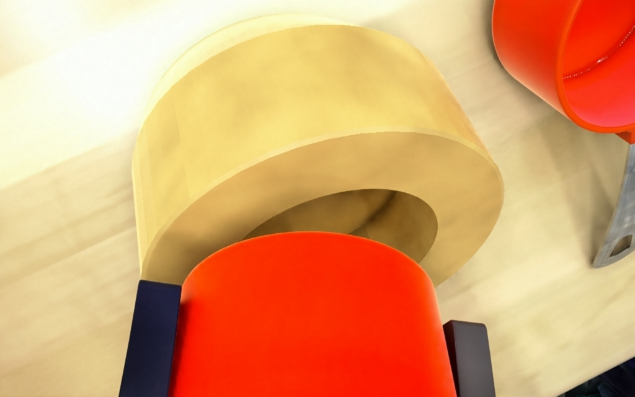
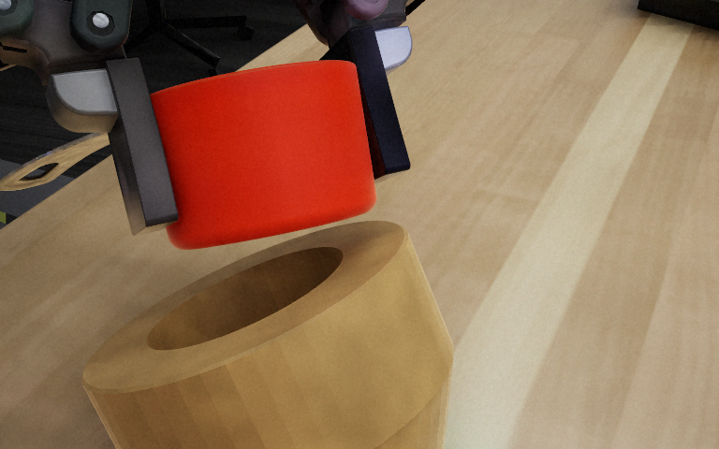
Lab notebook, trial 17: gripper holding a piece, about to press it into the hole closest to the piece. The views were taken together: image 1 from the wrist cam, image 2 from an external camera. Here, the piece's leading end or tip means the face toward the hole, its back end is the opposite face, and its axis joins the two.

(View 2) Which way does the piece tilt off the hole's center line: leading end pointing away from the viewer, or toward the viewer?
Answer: toward

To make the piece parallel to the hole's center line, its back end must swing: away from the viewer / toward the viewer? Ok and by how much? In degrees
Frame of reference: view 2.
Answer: toward, 7°

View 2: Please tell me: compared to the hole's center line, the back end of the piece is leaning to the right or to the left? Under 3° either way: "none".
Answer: right

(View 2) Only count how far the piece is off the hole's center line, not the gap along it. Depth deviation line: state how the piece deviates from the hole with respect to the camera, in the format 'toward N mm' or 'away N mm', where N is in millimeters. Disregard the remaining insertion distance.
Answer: toward 4.4 mm

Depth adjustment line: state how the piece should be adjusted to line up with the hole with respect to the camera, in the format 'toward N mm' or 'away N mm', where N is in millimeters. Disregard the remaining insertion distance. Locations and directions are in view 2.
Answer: away 4.4 mm

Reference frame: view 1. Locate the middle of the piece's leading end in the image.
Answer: x=307, y=294

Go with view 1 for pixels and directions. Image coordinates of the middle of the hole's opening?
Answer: x=332, y=261

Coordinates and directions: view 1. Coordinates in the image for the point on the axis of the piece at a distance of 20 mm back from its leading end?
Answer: x=307, y=392

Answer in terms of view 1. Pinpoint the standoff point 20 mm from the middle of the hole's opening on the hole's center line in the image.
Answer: x=357, y=338

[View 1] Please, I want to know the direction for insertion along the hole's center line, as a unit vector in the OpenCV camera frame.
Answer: [-0.26, -0.77, 0.58]

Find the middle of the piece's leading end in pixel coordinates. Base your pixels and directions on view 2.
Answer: x=276, y=229

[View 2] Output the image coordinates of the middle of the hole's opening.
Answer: x=245, y=294

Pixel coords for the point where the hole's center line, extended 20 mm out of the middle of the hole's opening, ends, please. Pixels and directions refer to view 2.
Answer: x=211, y=222

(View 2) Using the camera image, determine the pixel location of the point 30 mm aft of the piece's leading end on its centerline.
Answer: x=251, y=107

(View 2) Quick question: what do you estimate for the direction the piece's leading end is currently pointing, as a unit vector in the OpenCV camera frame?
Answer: [0.19, 0.98, 0.07]

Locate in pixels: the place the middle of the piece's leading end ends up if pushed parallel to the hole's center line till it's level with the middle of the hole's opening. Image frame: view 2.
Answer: x=297, y=275

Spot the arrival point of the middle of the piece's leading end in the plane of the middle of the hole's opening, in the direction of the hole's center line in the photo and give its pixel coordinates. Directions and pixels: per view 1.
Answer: x=293, y=244
